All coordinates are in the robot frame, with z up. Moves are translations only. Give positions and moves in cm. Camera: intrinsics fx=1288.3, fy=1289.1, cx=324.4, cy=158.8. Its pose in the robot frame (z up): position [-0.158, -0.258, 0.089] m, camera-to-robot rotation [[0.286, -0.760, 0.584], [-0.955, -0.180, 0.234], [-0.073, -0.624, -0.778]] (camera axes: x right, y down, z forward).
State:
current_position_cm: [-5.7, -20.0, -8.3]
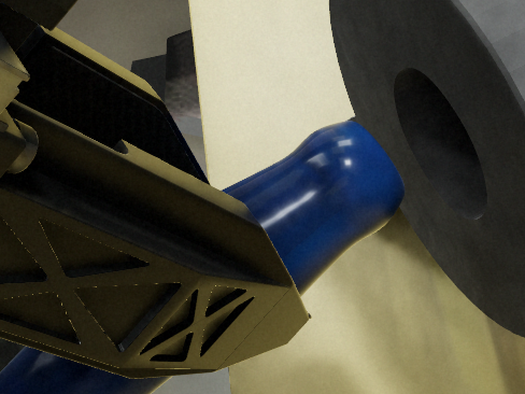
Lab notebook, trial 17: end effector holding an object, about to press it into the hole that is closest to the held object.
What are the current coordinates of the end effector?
[-5.7, -20.0, -8.3]

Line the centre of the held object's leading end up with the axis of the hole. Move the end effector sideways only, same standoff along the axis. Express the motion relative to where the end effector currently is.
[0.0, 0.0, -0.4]
